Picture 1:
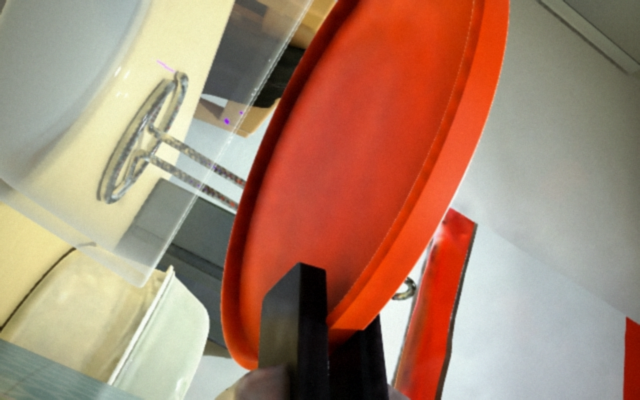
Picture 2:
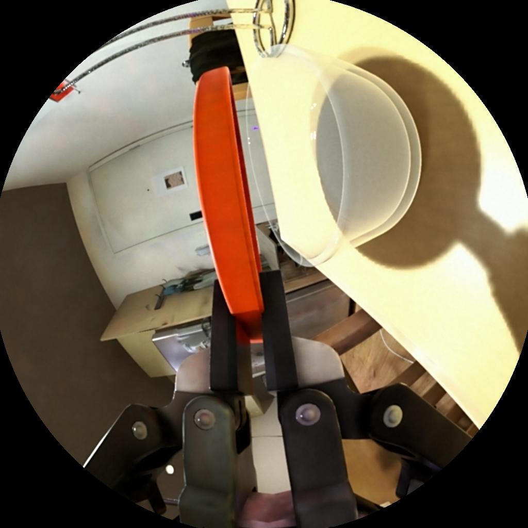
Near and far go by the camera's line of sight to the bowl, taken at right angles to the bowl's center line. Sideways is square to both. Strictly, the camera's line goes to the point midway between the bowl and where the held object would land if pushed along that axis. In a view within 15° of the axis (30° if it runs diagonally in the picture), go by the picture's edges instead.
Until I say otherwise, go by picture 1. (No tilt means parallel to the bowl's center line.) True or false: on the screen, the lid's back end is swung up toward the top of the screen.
True

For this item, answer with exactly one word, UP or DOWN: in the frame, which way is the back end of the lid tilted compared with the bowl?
UP

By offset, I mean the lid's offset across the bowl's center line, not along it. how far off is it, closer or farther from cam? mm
closer, 27.1 mm

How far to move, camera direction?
27.1 mm away from the camera.

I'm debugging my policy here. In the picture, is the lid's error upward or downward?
Upward

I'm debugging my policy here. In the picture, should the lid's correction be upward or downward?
Downward

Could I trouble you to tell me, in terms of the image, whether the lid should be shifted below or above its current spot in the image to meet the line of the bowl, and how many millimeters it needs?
Below, 7.4 mm

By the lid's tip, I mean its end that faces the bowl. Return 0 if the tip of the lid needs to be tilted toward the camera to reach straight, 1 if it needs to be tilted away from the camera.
1
